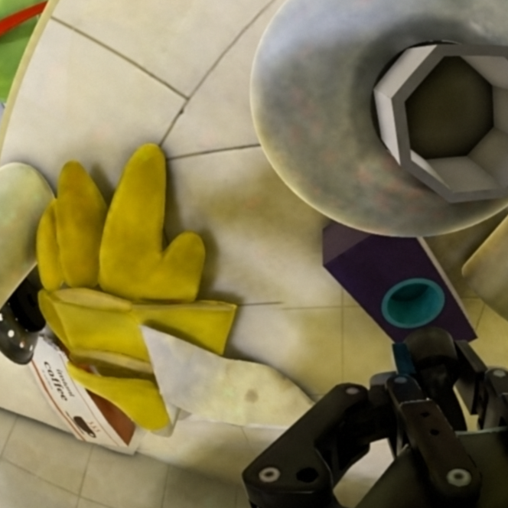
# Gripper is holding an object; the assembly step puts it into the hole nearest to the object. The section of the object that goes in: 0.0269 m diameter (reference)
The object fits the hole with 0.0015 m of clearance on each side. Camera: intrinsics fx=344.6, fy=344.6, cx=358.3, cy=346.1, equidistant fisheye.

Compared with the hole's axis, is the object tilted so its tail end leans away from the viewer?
No

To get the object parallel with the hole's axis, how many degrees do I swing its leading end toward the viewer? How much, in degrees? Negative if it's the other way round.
7

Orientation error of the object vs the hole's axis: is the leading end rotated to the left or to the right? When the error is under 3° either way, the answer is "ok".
ok

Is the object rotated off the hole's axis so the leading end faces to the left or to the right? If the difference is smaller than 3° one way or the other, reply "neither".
neither

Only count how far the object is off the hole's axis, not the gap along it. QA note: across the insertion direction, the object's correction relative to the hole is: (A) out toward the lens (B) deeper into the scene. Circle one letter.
A

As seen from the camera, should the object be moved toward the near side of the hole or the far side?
near

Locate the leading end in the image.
(427, 346)

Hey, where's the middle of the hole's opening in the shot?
(413, 304)

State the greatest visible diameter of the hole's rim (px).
53

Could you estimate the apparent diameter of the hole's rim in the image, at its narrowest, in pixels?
39

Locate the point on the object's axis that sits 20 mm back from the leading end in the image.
(434, 374)

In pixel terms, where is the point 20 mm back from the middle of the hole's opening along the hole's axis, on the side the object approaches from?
(421, 329)

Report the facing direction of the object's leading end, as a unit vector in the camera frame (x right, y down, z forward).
[-0.03, -0.65, 0.76]

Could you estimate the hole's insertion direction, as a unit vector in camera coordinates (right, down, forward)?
[-0.09, -0.72, 0.68]

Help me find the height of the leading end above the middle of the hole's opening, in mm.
28

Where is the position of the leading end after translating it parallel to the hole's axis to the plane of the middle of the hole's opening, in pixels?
(415, 310)
